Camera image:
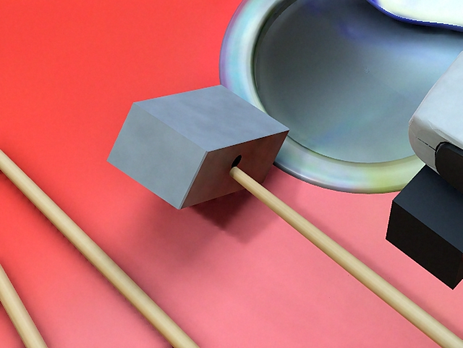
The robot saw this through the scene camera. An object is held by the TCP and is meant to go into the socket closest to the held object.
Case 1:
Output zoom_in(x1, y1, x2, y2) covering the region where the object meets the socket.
zoom_in(180, 130, 290, 240)
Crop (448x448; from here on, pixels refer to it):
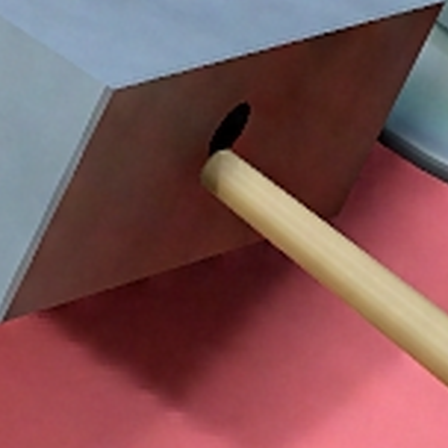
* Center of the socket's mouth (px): (229, 130)
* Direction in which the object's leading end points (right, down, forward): [-0.76, -0.60, 0.27]
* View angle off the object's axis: 74°
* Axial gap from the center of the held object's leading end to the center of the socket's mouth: 2.2 mm
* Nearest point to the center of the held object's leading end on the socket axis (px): (247, 143)
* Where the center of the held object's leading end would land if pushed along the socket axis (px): (192, 151)
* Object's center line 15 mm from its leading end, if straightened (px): (336, 246)
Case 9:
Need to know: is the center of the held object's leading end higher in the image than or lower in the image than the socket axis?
Lower
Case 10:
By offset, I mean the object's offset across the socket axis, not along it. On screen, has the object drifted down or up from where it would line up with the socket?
Down
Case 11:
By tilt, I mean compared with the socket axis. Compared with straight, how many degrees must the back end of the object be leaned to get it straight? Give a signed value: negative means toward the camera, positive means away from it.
-4°
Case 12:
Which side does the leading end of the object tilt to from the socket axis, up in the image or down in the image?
Up
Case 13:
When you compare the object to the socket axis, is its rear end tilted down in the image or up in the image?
Down
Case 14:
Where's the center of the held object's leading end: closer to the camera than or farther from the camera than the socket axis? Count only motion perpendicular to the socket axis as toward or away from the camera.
Closer
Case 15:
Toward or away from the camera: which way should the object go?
Away from the camera
